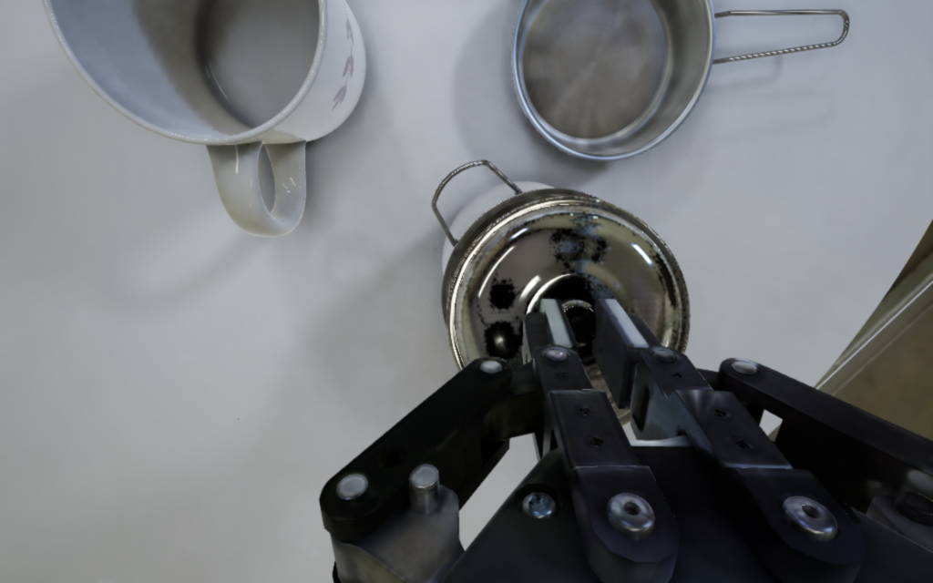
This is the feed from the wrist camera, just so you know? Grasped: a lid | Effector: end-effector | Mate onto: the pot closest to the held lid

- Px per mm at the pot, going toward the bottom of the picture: 2.1
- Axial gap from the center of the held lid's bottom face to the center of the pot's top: 26.7 mm
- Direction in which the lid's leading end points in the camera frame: [0.02, -0.05, 1.00]
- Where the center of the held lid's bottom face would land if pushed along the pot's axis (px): (549, 296)
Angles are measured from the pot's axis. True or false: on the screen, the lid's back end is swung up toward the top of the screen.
True
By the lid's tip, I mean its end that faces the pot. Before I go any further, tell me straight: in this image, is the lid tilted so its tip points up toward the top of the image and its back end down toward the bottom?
No
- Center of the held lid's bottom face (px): (567, 318)
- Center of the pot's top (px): (547, 296)
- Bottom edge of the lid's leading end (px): (565, 438)
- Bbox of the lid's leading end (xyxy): [446, 196, 689, 438]
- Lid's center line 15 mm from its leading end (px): (575, 323)
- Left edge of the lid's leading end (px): (446, 321)
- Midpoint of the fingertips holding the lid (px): (573, 323)
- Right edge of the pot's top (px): (650, 293)
